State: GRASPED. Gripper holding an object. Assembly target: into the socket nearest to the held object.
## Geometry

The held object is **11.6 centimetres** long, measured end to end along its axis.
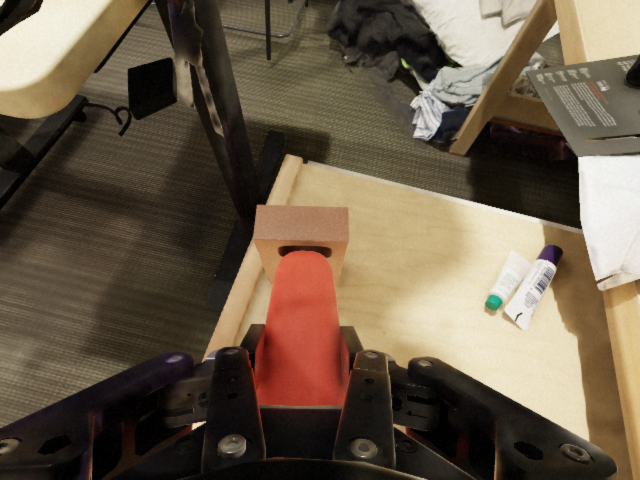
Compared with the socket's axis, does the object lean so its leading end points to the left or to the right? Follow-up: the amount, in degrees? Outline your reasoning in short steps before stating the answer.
Leading end at [304, 255]
50 mm back along its center line: [302, 334]
If it were straight, that would be at [301, 339]
The difference has a component of 0.7 px to the right
At about 1.87 px/mm, that's 0.7 / 1.87 = 0.4 mm
Its rear end leans asin(0.4 / 50) = 0° that way
Answer: 0°
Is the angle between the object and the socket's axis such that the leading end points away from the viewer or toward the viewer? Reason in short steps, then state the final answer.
If it were straight, the object would be seen about 68° from end-on
It's seen about 55° from end-on
Its rear end leans 68 - 55 = 13° toward the viewer, so its leading end points away from the viewer
Answer: away
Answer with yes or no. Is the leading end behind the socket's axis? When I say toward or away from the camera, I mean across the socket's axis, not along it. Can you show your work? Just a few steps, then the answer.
Leading end at [304, 255], socket at [305, 252]
Gap along the axis ≈ 6.4 mm
Pushed straight in, it lands at [305, 246]
Its miss has a component of 5.9 px toward the viewer
Scale that way ≈ 0.62 px/mm
Offset = 5.9 / 0.62 = 9.5 mm
Answer: no
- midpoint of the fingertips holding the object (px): [302, 343]
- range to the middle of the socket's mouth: 20.6 cm
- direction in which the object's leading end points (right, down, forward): [0.00, -0.79, 0.61]
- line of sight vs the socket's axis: 67°
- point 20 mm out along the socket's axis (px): [303, 281]
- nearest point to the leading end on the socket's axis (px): [304, 261]
